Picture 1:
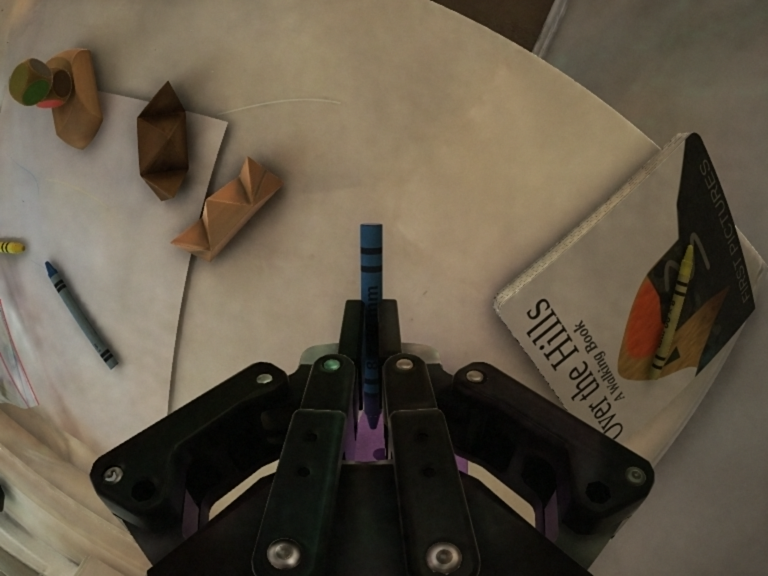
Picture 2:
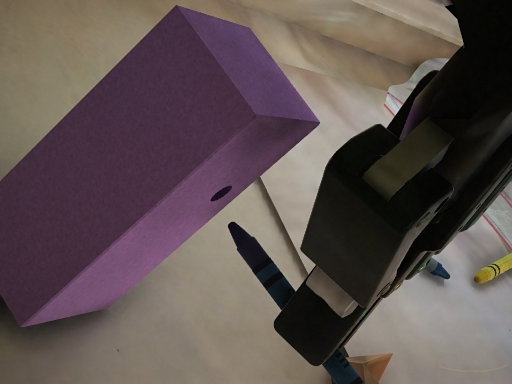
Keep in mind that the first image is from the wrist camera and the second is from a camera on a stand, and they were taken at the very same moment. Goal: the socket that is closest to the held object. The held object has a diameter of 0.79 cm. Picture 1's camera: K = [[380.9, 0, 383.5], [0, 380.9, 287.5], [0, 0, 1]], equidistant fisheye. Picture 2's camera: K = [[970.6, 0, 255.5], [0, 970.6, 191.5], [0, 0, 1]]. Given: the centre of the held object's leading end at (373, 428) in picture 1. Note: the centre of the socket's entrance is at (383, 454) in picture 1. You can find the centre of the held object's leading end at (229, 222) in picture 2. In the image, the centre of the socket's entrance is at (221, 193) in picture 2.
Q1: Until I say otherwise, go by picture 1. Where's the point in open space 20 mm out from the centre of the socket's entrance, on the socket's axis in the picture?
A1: (387, 417)
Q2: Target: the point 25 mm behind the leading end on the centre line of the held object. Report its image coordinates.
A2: (372, 378)
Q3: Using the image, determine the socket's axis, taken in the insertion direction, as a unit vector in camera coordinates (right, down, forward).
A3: [-0.09, 0.96, 0.27]
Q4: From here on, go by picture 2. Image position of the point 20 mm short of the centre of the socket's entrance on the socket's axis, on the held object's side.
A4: (253, 239)
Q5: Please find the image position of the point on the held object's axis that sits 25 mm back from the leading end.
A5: (272, 279)
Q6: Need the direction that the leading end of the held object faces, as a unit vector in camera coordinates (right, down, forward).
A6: [-0.60, -0.78, 0.17]
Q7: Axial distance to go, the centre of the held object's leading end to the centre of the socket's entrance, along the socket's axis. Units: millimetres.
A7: 8 mm
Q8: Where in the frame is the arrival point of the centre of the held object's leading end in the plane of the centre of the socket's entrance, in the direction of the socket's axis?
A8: (217, 204)
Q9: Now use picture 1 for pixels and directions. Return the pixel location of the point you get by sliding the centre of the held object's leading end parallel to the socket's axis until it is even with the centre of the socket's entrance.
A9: (371, 443)
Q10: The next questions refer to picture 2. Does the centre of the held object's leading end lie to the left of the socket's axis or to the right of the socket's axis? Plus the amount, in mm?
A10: left, 3 mm
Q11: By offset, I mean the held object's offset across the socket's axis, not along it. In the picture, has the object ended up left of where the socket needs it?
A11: Yes
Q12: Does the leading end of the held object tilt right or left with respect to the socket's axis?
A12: left
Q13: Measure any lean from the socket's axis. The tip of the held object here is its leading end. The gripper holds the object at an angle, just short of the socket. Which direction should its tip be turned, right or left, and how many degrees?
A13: Right, 2 degrees
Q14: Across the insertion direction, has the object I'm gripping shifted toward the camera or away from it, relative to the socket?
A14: It has shifted away from the camera.
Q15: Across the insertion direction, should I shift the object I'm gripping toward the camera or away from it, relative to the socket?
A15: I should shift it toward the camera.
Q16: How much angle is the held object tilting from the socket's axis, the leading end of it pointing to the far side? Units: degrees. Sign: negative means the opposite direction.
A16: -5
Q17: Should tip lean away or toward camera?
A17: away
